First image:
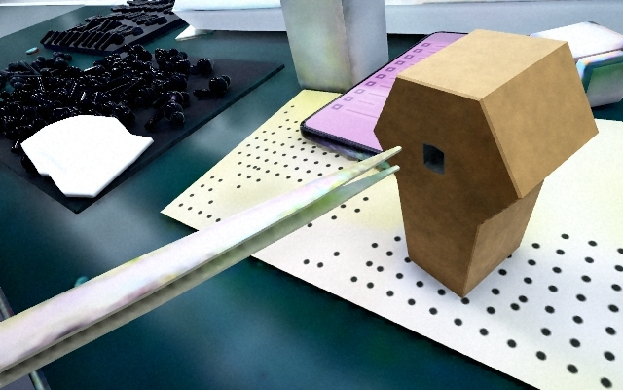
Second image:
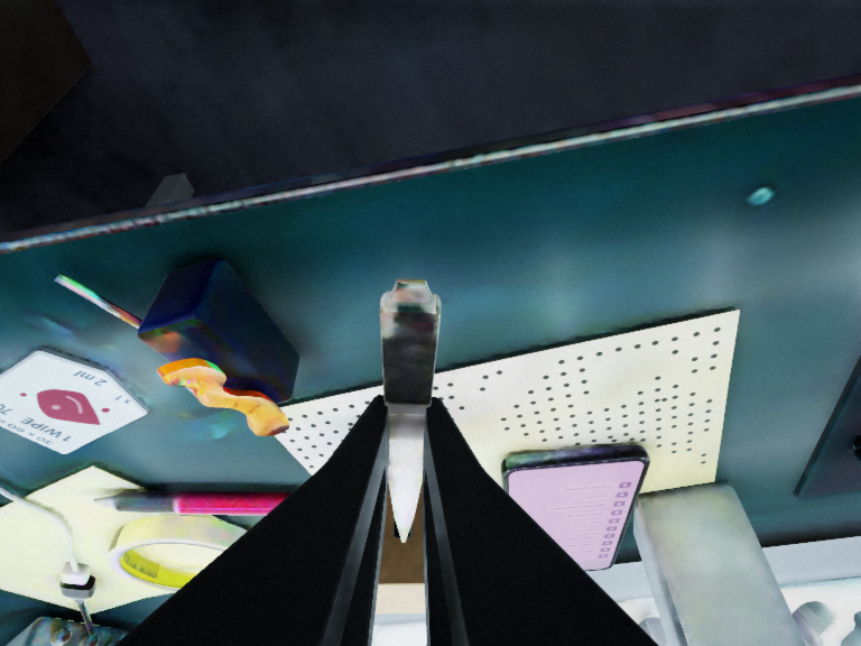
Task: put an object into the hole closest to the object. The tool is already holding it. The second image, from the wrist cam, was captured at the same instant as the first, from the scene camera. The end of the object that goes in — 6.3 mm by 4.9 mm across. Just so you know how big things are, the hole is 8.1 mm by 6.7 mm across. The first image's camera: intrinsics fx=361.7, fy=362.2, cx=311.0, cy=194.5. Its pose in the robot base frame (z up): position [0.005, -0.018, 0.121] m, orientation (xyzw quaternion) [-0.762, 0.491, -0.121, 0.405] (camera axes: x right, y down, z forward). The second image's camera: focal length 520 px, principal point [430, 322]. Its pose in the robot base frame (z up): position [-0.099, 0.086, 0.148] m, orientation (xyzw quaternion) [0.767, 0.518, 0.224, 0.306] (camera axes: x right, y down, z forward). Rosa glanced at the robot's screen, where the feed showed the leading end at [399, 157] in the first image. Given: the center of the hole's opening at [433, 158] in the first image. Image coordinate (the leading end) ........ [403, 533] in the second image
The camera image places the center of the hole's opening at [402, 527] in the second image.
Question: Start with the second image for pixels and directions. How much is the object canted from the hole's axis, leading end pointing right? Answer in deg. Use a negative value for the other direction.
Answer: 0
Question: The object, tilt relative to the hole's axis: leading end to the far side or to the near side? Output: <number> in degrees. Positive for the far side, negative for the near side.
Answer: 9
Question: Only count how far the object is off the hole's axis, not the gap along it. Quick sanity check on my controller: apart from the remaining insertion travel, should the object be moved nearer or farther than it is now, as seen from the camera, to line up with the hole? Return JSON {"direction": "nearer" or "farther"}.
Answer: {"direction": "farther"}
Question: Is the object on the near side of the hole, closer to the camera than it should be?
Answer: Yes
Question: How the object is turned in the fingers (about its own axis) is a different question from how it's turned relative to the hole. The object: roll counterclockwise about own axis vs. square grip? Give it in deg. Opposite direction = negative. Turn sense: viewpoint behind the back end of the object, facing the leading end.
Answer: 0
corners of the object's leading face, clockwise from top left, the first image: [397, 145], [402, 147], [400, 169], [396, 167]
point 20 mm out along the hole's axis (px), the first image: [379, 196]
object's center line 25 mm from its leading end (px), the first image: [317, 197]
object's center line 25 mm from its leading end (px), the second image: [404, 513]
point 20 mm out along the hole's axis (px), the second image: [403, 503]
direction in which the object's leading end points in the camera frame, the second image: [-0.05, 0.59, 0.81]
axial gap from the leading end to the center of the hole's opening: 12 mm
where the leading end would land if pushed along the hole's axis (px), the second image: [403, 547]
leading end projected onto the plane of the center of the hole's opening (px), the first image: [432, 135]
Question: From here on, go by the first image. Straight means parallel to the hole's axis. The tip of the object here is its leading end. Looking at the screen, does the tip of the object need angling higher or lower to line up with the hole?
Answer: Higher
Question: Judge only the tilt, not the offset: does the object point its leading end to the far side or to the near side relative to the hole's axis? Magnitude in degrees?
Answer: 7° to the far side
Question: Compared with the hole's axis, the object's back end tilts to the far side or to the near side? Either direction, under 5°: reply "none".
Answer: near side
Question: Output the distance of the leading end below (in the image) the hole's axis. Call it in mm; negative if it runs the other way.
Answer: -5
